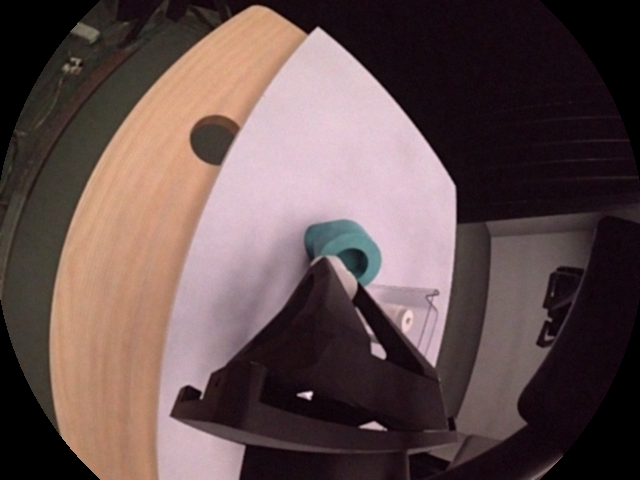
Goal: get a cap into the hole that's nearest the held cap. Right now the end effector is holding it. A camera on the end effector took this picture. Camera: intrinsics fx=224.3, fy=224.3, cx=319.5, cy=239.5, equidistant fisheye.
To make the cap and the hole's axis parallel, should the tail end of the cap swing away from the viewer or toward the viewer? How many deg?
Away, 3°
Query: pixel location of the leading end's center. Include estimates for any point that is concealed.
[326, 271]
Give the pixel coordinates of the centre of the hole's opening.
[350, 265]
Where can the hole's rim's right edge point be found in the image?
[368, 259]
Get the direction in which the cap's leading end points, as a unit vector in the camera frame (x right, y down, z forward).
[-0.16, -0.30, 0.94]
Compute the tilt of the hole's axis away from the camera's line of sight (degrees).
31°
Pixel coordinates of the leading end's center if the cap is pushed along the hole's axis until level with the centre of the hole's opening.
[325, 268]
